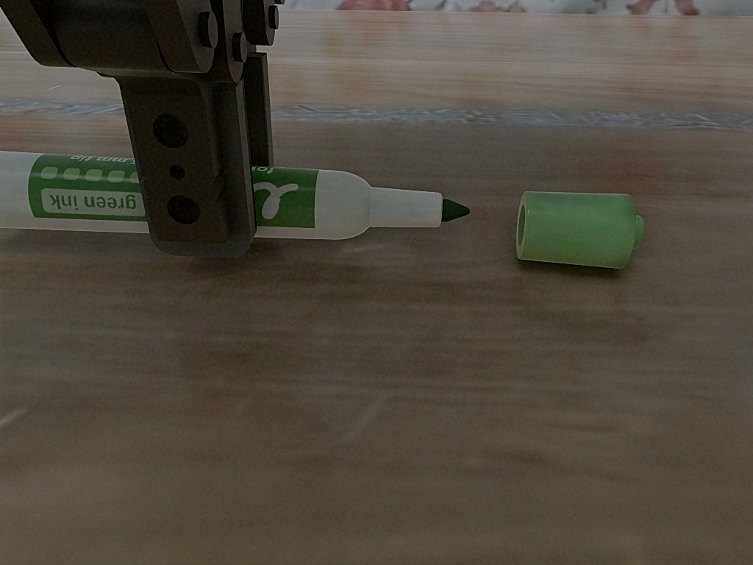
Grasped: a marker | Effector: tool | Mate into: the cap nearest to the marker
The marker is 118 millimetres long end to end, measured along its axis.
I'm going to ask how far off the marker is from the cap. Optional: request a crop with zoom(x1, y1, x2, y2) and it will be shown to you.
zoom(330, 70, 610, 350)
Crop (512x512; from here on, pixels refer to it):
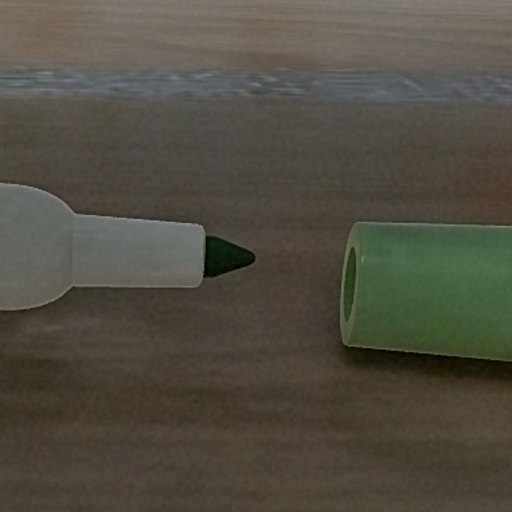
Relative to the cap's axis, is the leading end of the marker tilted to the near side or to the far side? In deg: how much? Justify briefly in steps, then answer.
Leading end at (254, 258)
20 mm back along its center line: (97, 251)
If it were straight, that would be at (97, 249)
The difference has a component of 1.0 px to the near side
At about 0.69 px/mm, that's 1.0 / 0.69 = 1.4 mm
Its back end leans asin(1.4 / 20) = 4° that way, so its leading end points to the far side
Answer: Far side, 4°
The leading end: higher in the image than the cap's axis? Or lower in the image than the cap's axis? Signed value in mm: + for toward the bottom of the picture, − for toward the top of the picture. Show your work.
Leading end at (254, 258), cap at (349, 284)
Gap along the axis ≈ 12.2 mm
Pushed straight in, it lands at (352, 264)
Its miss has a component of 20.3 px toward the top of the picture
Scale that way ≈ 7.96 px/mm
Offset = 20.3 / 7.96 = 2.6 mm
Answer: -2.6
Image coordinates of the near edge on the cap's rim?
(355, 284)
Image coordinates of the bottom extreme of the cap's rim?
(346, 322)
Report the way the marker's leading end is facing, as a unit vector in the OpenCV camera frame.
[1.00, 0.05, -0.02]
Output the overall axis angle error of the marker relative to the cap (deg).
4°
